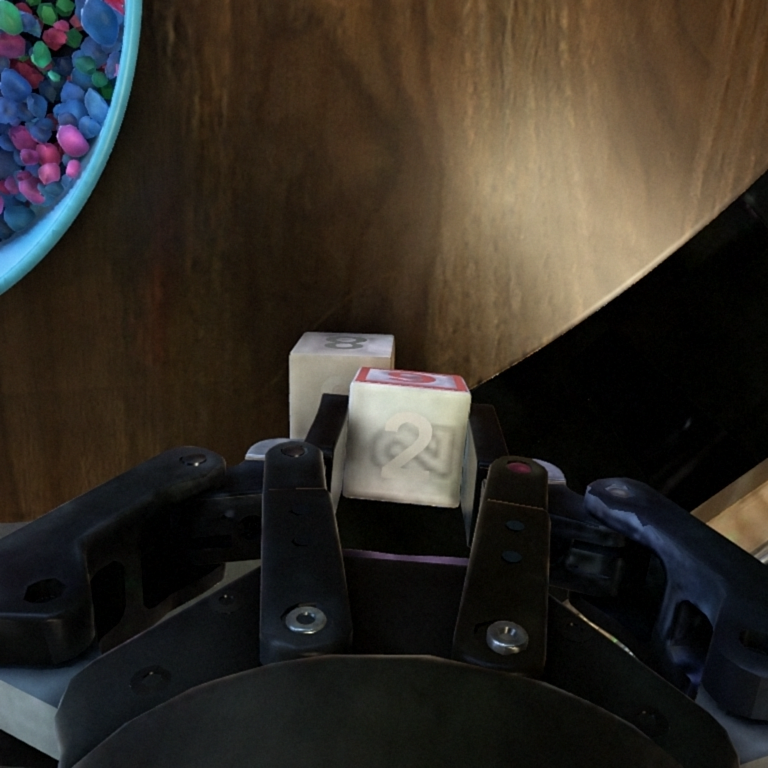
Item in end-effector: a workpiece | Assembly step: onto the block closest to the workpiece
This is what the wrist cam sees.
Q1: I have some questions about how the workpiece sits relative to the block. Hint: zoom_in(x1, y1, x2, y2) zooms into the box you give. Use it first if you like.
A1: zoom_in(240, 220, 600, 580)
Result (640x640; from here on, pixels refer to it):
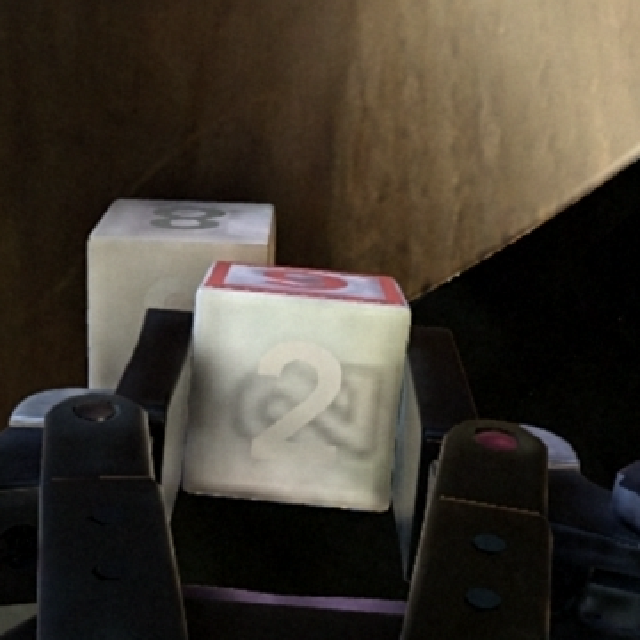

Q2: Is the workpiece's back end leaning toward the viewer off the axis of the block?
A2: Yes

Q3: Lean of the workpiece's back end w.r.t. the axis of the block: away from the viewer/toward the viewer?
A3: Toward

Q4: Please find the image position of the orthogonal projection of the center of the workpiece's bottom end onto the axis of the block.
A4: (174, 335)

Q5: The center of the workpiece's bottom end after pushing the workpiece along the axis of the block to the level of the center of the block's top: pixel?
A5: (296, 351)

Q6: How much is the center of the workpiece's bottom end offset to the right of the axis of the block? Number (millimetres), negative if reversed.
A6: +19.8

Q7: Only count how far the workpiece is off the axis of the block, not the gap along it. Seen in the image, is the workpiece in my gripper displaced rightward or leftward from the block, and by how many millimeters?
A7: Rightward, 19.8 mm

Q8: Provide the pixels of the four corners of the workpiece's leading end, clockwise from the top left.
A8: (211, 259), (397, 276), (378, 458), (196, 440)

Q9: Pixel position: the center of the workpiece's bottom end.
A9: (295, 359)

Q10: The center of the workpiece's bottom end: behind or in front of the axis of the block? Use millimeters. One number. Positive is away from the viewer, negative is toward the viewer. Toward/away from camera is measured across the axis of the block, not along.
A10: +0.1

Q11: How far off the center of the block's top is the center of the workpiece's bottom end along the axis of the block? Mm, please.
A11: 4.0 mm

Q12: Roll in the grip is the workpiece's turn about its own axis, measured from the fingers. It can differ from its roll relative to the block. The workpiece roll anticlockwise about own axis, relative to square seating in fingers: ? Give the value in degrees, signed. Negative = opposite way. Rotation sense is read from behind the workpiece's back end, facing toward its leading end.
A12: -1

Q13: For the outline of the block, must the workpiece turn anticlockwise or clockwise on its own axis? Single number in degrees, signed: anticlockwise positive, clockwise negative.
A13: +4

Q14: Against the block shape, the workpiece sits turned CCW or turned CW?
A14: CW

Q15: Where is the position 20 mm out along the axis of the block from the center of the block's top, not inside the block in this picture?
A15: (162, 368)

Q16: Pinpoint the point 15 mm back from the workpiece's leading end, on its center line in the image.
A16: (294, 379)

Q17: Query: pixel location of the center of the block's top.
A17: (177, 327)
